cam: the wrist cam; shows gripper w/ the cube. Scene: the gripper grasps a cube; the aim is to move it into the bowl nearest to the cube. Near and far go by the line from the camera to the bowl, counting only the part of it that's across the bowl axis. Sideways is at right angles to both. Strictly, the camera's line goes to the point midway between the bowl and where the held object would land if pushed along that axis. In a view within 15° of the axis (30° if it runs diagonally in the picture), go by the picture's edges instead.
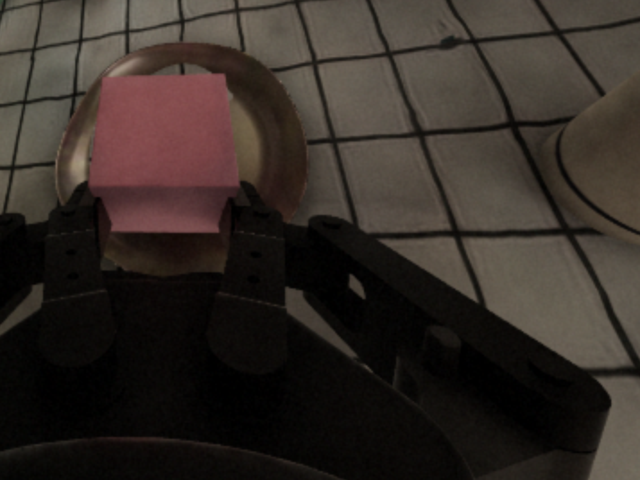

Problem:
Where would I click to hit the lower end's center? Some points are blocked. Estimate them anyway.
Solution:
(164, 180)
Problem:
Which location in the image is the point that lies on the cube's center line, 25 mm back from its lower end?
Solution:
(163, 155)
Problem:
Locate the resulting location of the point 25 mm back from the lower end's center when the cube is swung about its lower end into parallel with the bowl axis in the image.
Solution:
(152, 163)
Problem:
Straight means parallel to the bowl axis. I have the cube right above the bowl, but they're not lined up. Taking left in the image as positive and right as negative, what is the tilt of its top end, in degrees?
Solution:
-14°
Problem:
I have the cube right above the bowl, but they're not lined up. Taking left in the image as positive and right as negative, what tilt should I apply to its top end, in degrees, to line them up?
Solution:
14°
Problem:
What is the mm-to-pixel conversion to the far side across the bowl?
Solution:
1.7
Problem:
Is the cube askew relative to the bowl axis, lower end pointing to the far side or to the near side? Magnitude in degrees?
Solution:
2° to the near side
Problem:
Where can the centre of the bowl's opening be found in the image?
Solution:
(168, 142)
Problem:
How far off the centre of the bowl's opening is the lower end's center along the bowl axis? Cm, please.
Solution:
1.37 cm
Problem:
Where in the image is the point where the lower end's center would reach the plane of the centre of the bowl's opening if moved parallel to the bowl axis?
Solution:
(169, 188)
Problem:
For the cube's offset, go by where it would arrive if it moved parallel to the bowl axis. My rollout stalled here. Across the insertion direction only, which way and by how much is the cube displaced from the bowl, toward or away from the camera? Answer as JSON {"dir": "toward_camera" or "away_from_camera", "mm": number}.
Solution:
{"dir": "toward_camera", "mm": 22.5}
